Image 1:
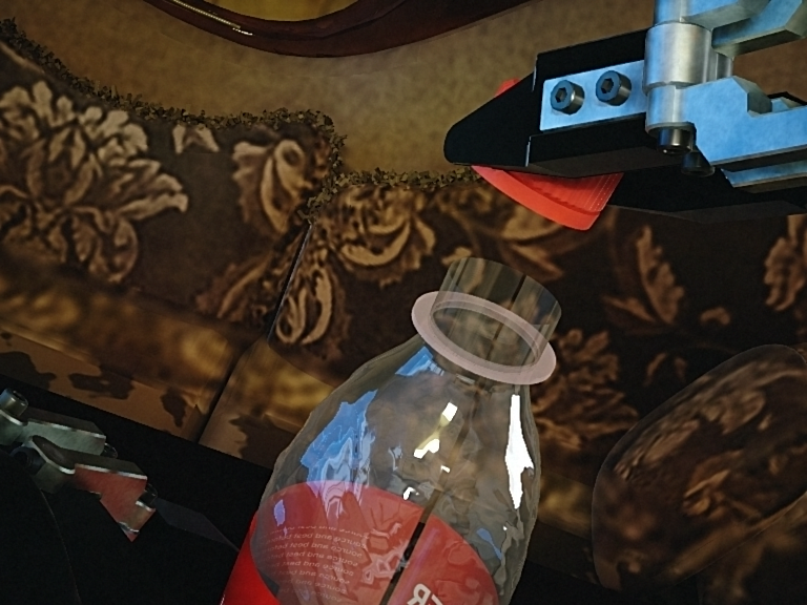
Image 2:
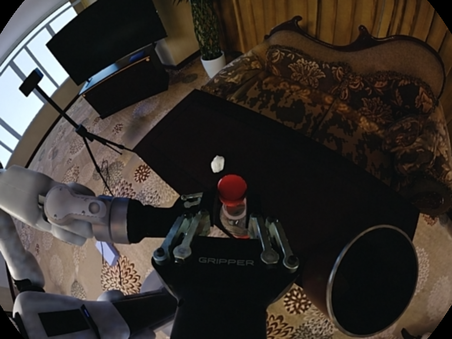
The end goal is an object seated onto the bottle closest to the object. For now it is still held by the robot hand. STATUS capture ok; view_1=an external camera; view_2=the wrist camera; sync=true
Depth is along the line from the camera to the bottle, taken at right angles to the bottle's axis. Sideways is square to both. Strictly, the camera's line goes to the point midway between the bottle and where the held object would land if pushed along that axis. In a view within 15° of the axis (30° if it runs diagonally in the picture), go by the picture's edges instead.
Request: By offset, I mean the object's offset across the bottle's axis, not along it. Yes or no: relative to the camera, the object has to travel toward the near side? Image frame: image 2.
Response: Yes

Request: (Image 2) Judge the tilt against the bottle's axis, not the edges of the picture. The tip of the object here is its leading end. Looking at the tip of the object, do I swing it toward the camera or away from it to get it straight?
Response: Toward

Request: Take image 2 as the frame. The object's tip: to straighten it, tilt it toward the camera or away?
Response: Toward, by 5°.

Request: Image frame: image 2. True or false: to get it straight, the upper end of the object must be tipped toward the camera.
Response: False

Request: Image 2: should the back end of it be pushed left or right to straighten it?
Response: left

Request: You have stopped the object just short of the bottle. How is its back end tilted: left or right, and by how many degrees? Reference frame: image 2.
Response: Right, 9°

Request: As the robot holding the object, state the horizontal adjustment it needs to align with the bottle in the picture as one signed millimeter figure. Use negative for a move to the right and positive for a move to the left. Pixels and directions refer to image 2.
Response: +4 mm
